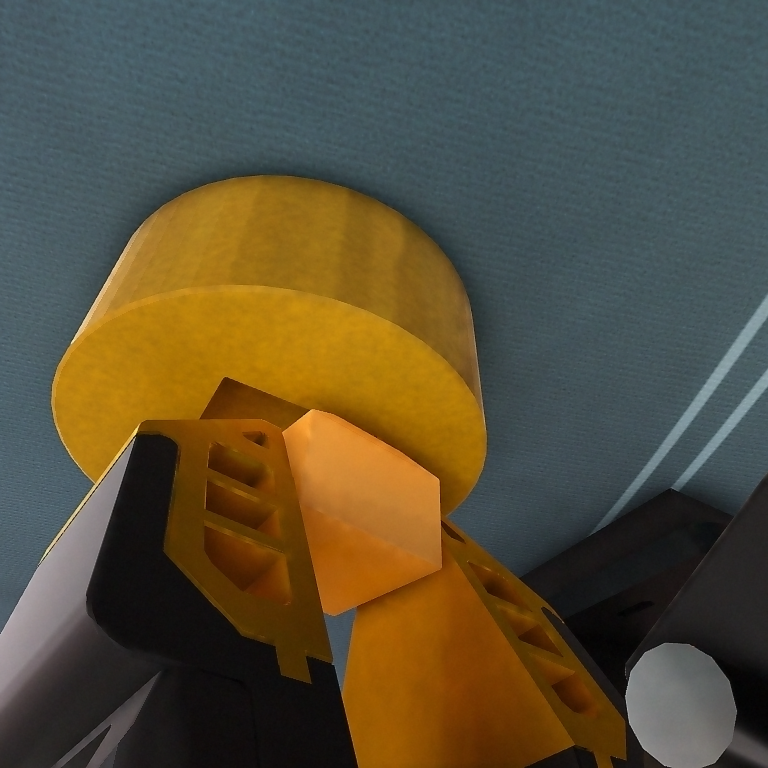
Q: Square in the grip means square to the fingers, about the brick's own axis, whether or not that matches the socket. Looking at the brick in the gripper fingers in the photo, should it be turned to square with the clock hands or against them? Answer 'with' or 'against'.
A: against

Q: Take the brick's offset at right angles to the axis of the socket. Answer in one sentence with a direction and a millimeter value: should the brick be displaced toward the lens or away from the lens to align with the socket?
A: It should be displaced 7 mm away from the lens.

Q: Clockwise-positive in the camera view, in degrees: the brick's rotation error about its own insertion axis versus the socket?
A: 10°

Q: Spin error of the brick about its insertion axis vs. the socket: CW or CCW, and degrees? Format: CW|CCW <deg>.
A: CW 10

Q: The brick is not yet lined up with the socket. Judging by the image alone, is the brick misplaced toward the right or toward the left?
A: Toward the right

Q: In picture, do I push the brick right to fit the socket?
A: No
